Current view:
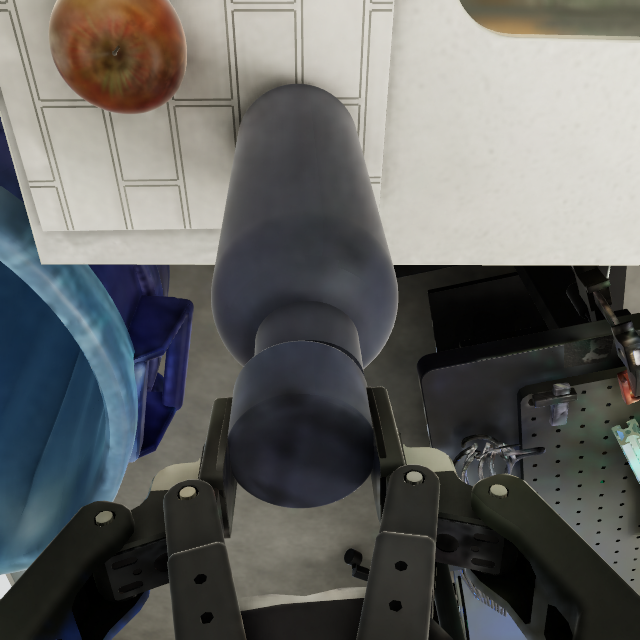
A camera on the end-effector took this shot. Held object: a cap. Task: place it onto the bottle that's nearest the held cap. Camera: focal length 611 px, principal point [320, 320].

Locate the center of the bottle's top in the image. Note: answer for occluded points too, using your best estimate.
[309, 384]

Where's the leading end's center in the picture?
[300, 395]

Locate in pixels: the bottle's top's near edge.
[307, 340]

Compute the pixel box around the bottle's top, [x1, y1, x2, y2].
[252, 340, 364, 423]

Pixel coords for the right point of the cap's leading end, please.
[367, 393]

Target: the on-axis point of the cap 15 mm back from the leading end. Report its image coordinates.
[301, 427]

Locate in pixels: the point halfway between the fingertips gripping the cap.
[302, 414]

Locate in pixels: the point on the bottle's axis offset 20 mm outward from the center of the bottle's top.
[311, 429]

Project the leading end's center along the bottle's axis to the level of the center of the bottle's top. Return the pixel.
[300, 382]

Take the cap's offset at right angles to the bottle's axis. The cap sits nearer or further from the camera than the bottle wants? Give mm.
Nearer, 1 mm.

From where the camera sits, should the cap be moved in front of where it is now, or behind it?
behind

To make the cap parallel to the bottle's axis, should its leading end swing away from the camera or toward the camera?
toward

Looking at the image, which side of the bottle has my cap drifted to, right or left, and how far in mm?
Left, 3 mm

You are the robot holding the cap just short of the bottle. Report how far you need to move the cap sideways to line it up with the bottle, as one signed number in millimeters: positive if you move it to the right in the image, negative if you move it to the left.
+3 mm
